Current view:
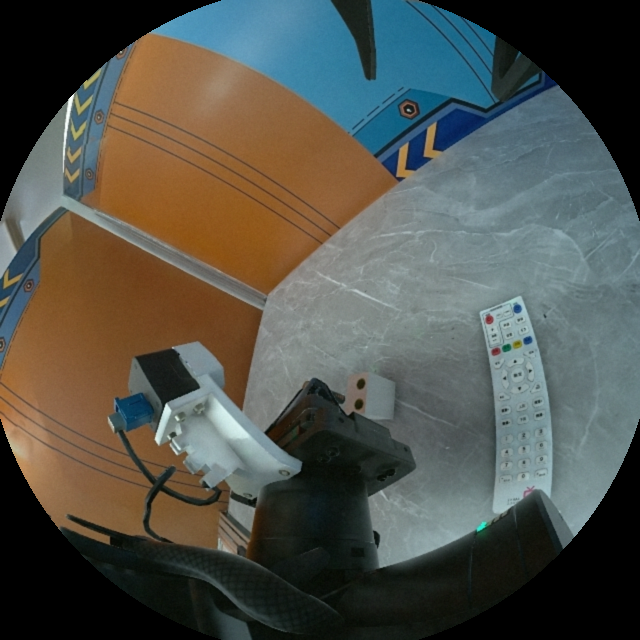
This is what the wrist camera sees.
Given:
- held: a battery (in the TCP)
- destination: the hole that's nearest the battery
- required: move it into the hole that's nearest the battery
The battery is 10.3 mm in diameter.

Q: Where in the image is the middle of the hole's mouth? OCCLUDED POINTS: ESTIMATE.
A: (358, 404)

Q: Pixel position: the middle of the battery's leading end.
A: (342, 399)

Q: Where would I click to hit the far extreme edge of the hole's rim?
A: (355, 403)

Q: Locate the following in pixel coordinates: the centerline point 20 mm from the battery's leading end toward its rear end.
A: (326, 393)

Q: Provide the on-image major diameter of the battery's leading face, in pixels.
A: 11

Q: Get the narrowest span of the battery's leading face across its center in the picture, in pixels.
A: 7

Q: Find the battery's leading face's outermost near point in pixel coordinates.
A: (345, 400)

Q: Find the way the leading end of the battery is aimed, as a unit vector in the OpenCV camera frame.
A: [0.77, 0.45, 0.45]

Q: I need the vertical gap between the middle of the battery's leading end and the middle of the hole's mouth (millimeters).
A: 24

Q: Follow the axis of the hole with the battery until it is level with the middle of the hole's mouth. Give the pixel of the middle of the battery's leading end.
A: (358, 404)

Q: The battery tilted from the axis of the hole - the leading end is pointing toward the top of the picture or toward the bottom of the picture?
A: down
